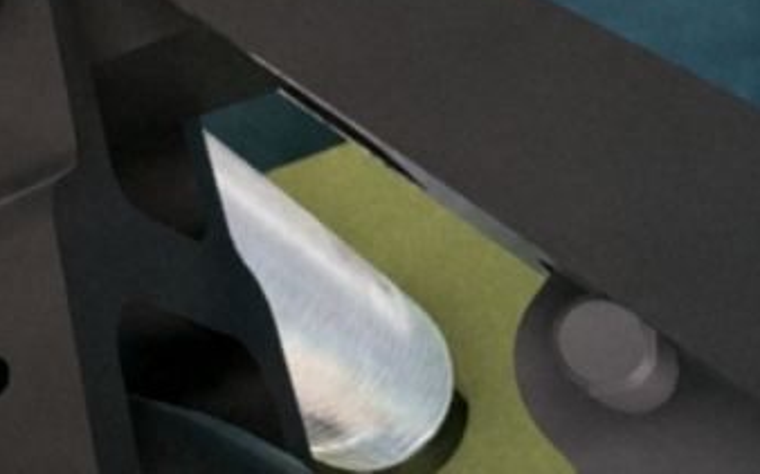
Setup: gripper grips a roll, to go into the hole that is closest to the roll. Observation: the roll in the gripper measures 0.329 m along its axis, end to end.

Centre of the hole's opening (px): [369, 399]
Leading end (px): [368, 380]
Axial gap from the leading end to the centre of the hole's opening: 5.8 mm
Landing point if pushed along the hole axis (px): [373, 390]
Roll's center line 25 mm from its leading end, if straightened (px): [345, 328]
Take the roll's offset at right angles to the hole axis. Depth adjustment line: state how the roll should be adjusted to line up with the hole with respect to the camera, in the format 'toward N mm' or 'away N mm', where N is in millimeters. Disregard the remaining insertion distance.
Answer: toward 1.3 mm
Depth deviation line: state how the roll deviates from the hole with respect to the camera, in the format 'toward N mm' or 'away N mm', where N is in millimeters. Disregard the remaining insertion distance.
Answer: away 1.3 mm
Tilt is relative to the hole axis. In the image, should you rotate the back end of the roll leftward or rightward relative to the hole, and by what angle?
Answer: Rightward, 15°
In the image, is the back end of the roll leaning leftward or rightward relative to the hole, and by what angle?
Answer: Leftward, 15°
